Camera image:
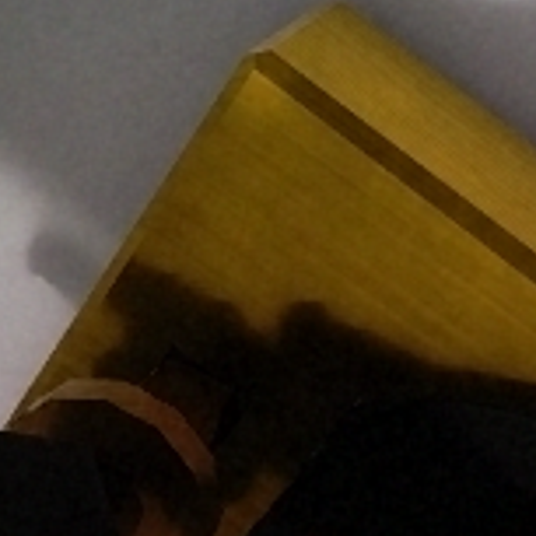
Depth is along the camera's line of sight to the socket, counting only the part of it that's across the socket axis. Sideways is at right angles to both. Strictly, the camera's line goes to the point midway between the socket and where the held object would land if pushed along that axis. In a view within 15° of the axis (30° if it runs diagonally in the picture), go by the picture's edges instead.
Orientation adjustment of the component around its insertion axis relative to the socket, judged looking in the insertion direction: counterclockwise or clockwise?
clockwise
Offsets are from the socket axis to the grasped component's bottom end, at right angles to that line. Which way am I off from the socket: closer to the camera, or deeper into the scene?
Closer to the camera.
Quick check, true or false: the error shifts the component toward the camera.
True
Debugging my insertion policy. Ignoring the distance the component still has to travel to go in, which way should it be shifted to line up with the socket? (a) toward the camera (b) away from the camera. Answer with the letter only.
b
